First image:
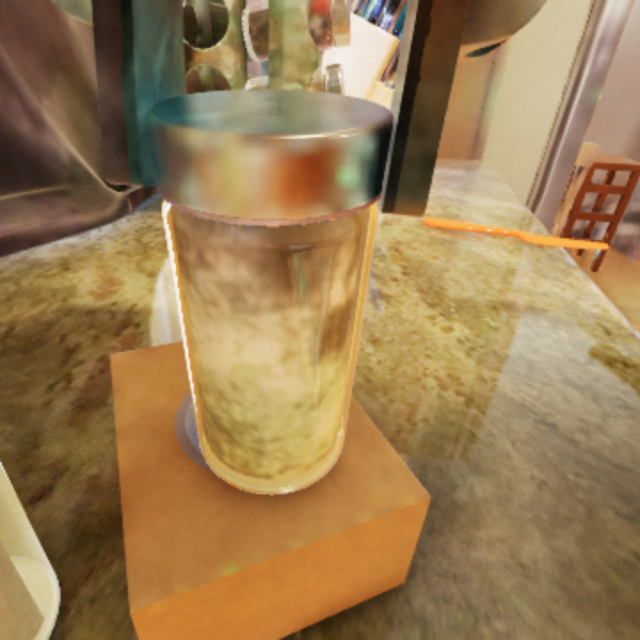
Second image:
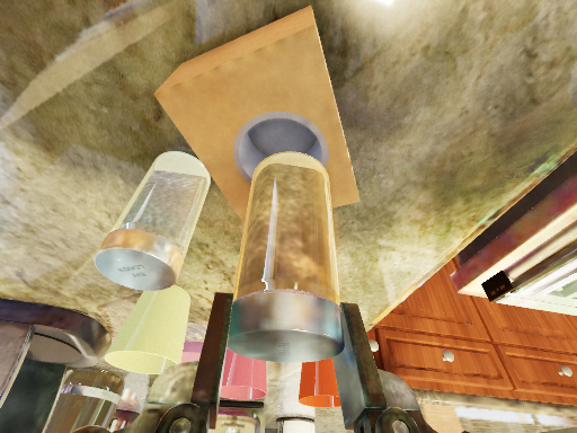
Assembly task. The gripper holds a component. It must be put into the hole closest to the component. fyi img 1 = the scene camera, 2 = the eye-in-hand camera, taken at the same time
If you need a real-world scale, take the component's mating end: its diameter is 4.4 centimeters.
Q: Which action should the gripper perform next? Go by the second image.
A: Tilt the component's tail end 4.9° to the near side, pivoting on its leading end. Shift the component 0.6 cm left and 1.2 cm to the near side. Then push it straight in.
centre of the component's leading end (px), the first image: [272, 433]
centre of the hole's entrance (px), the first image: [255, 413]
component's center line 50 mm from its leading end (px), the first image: [271, 298]
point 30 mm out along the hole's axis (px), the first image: [253, 340]
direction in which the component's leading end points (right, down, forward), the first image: [-0.02, 0.81, 0.59]
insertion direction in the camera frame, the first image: [-0.02, 0.85, 0.52]
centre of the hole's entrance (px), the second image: [280, 157]
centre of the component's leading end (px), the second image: [290, 180]
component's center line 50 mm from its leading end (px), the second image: [287, 253]
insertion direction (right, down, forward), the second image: [0.03, -0.71, 0.70]
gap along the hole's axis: 0.4 cm
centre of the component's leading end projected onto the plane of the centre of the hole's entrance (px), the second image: [290, 176]
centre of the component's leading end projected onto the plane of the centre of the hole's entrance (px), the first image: [271, 442]

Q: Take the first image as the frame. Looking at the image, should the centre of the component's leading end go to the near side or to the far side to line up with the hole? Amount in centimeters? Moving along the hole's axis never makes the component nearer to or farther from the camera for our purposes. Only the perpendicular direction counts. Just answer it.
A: far side, 1.3 cm

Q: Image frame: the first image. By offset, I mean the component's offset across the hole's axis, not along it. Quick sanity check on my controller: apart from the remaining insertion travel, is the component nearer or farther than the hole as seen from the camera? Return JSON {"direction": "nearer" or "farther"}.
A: {"direction": "nearer"}

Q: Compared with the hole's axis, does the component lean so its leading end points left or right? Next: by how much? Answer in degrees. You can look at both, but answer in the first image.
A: right, 0.5°
